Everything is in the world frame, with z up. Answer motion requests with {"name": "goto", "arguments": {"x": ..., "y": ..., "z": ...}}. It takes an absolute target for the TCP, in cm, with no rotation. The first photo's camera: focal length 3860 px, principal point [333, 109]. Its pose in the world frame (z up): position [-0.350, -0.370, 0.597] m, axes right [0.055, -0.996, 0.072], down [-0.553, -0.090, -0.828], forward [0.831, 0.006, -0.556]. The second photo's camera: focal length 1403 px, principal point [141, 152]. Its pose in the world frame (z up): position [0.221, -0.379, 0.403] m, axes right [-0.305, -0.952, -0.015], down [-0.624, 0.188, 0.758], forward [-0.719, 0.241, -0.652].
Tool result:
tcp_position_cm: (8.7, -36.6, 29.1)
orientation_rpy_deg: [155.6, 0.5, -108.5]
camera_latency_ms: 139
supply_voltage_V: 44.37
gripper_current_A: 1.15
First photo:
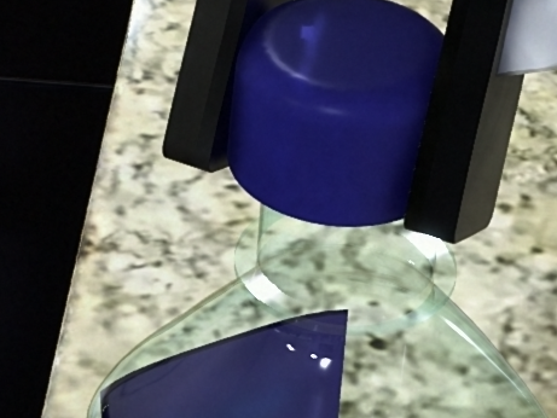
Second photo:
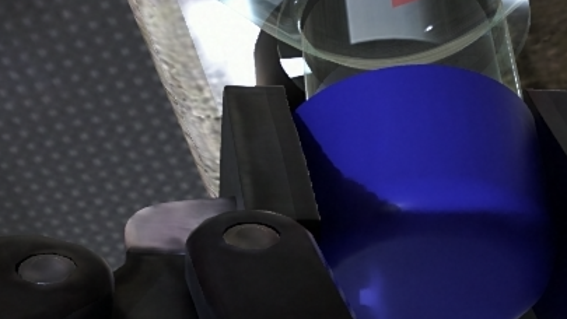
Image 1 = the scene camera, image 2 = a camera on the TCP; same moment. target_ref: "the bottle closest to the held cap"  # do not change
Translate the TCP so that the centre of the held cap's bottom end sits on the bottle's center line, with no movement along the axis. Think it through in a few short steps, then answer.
Now at (8.7, -36.6, 29.1)
Move by (0.1, -0.2, 0.0)
x: 8.7 + 0.1 = 8.8
y: -36.6 - 0.2 = -36.8
z: 29.1 + 0.0 = 29.1
Answer: {"name": "goto", "arguments": {"x": 8.8, "y": -36.8, "z": 29.1}}

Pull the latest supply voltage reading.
44.37 V

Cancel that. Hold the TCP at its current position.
{"name": "goto", "arguments": {"x": 8.7, "y": -36.6, "z": 29.1}}
